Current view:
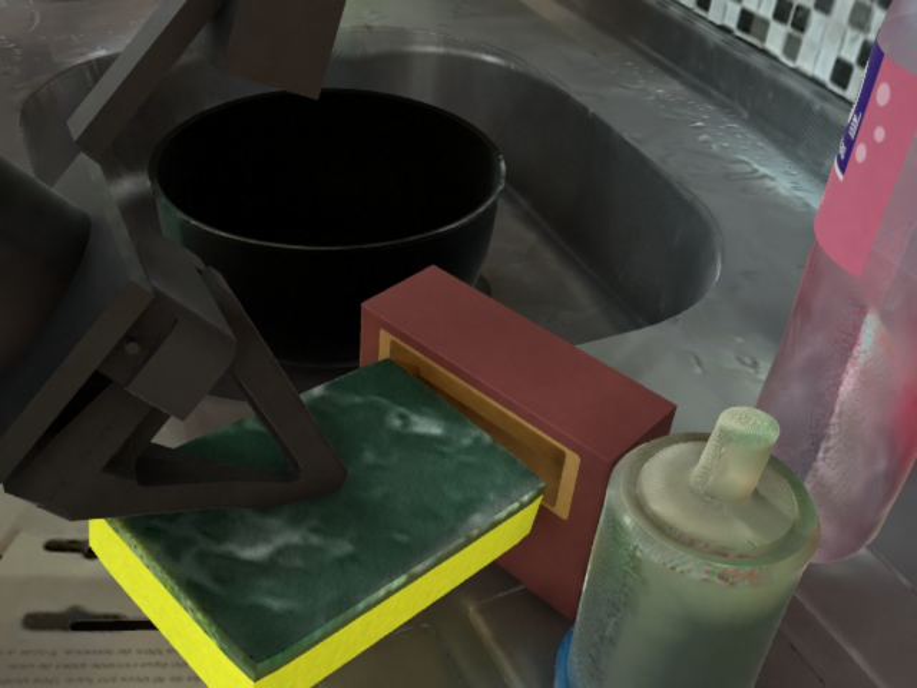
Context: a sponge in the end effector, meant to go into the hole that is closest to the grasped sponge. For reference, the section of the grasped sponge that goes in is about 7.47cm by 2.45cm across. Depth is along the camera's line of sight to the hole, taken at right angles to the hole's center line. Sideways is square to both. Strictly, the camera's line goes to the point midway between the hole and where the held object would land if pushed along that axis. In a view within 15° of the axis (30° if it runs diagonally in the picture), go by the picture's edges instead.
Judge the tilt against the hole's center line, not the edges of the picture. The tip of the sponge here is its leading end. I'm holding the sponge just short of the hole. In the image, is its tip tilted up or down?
Down
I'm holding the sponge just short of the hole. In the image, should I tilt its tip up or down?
Up
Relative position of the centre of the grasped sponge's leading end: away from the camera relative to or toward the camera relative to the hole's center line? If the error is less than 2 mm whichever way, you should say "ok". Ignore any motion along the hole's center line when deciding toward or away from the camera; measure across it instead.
away
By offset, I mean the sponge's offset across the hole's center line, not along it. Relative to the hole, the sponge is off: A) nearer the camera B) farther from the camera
B
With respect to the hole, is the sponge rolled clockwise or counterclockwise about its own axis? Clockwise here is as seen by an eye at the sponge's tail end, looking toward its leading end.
clockwise
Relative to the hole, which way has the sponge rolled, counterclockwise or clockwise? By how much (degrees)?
clockwise, 4°
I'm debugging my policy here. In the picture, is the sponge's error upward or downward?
Downward
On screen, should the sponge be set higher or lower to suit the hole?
higher
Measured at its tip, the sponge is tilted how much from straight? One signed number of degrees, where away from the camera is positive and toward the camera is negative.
+5°
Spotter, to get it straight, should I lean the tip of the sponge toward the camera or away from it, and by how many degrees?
Toward the camera, 5°
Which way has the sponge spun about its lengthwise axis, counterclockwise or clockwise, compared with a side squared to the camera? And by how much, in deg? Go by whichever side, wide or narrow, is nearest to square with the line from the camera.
counterclockwise, 33°
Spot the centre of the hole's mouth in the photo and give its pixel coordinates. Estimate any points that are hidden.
x=470, y=421
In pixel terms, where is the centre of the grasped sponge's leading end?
x=458, y=441
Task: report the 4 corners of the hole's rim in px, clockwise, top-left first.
x=390, y=338, x=566, y=451, x=554, y=509, x=387, y=394
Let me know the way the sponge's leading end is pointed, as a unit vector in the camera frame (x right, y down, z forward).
[0.68, -0.30, 0.67]
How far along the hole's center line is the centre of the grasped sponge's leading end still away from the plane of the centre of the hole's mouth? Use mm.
2.8 mm
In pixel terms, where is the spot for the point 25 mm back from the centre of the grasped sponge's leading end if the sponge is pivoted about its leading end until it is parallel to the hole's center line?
x=406, y=478
